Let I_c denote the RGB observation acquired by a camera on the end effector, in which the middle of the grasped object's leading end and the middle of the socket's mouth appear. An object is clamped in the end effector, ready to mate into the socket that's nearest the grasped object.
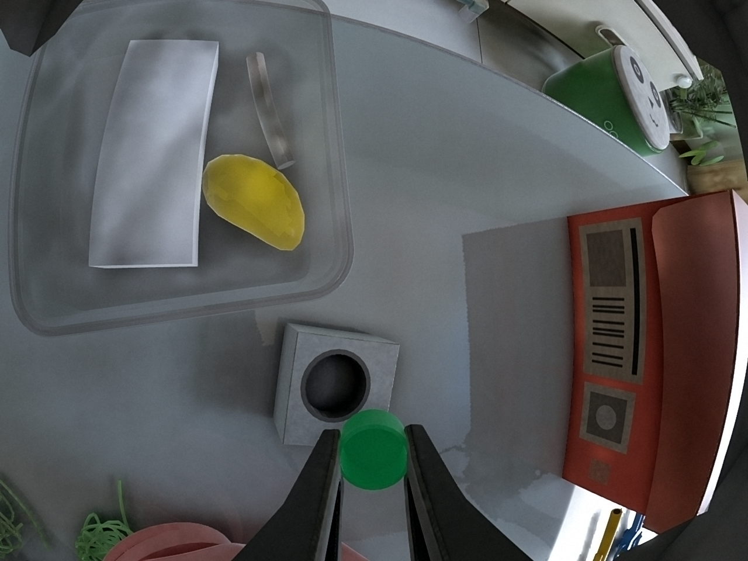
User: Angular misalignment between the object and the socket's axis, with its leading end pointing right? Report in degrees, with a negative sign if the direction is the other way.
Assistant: 22.0
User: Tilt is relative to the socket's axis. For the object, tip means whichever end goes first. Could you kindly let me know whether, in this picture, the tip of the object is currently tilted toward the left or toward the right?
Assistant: The tip is tilted toward the right.
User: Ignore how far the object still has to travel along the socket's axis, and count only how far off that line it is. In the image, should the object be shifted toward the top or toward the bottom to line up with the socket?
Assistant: Toward the top
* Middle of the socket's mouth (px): (336, 387)
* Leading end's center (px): (373, 440)
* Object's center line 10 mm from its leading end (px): (373, 456)
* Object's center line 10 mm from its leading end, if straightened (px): (386, 454)
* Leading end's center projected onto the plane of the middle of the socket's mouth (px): (348, 415)
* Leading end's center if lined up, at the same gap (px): (359, 408)
